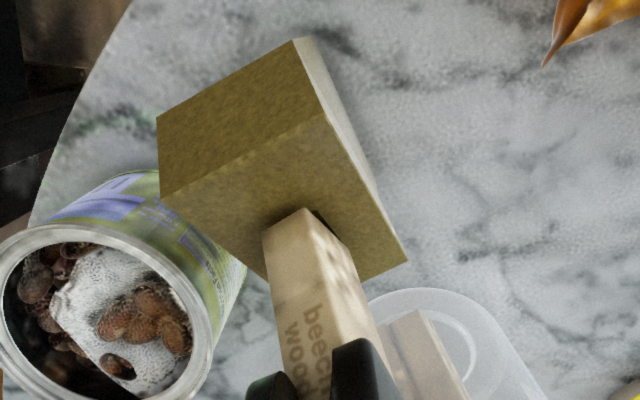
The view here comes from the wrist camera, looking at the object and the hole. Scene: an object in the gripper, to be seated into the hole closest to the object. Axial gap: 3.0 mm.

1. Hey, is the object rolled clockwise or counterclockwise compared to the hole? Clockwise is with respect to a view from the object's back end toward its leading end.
Counterclockwise
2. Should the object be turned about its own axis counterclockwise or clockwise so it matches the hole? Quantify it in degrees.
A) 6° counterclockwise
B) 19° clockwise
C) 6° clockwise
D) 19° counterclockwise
C
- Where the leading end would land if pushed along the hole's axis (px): (304, 232)
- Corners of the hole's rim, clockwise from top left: (260, 237), (315, 209), (350, 252), (302, 275)
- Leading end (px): (306, 240)
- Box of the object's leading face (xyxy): [258, 204, 349, 271]
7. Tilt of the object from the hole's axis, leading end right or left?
Right
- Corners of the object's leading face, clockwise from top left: (258, 232), (304, 204), (349, 248), (308, 271)
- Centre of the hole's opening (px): (308, 245)
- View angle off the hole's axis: 56°
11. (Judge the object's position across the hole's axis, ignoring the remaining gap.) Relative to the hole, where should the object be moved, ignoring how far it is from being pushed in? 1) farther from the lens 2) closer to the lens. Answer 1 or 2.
1
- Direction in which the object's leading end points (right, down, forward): [-0.22, -0.69, 0.69]
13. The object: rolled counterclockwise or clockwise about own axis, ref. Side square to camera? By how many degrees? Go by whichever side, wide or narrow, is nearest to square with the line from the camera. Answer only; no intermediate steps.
23° counterclockwise
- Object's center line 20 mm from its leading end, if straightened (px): (326, 304)
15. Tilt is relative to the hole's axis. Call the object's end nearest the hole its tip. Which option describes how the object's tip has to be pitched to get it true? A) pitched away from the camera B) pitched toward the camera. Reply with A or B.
B
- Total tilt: 5°
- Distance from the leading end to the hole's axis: 7.0 mm
